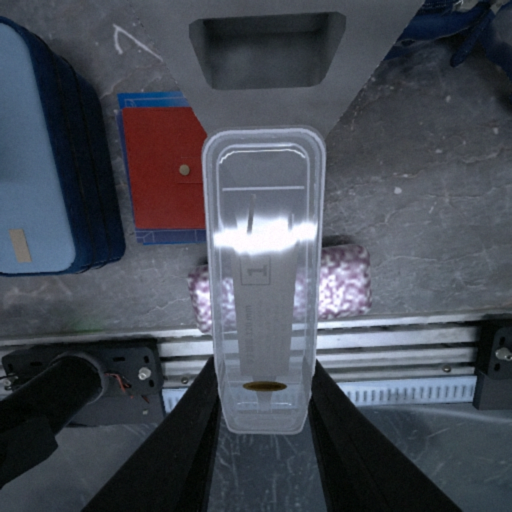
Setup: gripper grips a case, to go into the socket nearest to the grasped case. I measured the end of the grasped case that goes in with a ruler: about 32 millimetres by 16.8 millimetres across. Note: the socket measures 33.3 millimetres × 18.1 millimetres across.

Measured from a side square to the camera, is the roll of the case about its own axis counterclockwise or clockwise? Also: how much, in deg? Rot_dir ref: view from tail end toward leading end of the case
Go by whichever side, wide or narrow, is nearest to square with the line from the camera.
Clockwise, 1.0°

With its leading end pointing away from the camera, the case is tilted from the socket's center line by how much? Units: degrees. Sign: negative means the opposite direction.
-12.8

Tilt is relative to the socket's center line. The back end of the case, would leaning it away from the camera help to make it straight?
No

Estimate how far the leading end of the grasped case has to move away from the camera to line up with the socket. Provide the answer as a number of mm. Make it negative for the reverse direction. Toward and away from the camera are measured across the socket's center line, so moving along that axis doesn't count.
0.2

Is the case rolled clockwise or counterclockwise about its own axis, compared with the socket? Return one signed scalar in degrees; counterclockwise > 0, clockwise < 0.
-0.5

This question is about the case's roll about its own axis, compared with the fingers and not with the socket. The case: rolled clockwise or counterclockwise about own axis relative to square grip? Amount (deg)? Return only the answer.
Counterclockwise, 0.8°
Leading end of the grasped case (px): [262, 132]
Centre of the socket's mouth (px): [265, 59]
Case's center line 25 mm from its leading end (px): [263, 226]
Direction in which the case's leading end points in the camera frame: [-0.02, -0.92, -0.39]
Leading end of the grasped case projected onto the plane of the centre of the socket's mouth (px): [262, 59]
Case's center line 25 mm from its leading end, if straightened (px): [263, 228]
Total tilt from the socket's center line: 12.8°
